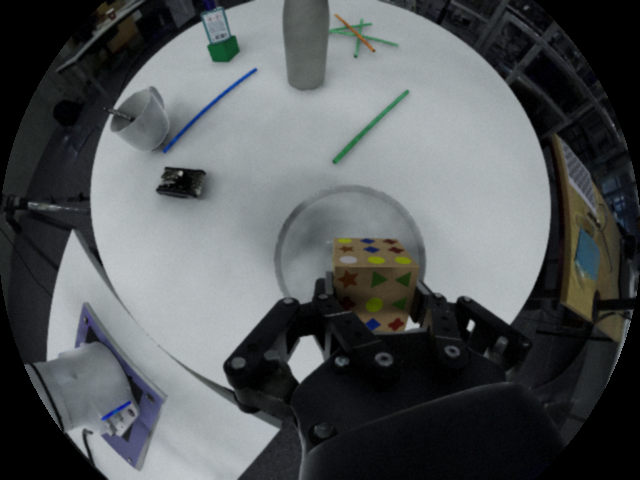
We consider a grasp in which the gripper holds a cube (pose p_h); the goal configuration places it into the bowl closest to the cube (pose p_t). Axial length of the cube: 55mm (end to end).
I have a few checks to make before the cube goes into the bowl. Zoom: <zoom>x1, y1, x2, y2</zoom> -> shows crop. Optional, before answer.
<zoom>170, 40, 490, 360</zoom>
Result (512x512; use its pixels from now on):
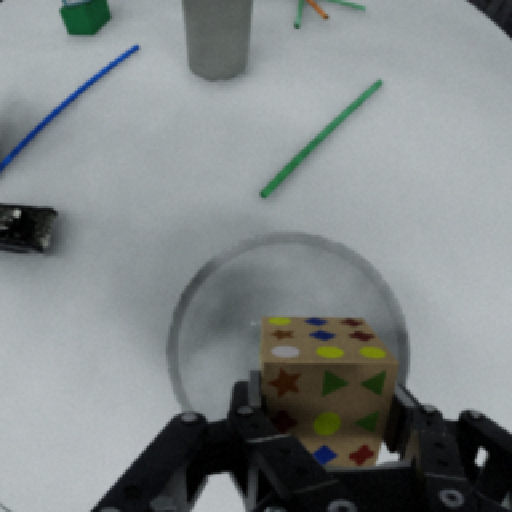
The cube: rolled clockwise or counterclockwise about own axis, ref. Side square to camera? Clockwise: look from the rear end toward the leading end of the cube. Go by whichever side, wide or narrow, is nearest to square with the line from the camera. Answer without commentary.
clockwise
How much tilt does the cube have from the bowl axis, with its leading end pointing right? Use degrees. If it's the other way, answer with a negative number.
4
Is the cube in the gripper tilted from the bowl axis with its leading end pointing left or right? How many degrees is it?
right, 4 degrees
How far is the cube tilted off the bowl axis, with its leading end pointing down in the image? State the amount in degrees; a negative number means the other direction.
-29
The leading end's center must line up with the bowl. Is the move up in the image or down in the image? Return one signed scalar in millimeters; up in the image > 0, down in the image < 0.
8.3
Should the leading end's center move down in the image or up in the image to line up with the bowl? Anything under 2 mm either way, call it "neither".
up
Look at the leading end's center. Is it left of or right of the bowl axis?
right
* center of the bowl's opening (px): x=295, y=351
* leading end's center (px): x=308, y=363
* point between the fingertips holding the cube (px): x=314, y=389
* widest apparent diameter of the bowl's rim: 234 px
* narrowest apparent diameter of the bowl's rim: 231 px
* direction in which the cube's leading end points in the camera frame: [0.04, -0.32, 0.95]
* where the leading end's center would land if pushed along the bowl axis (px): x=301, y=365
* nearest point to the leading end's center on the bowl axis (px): x=302, y=348
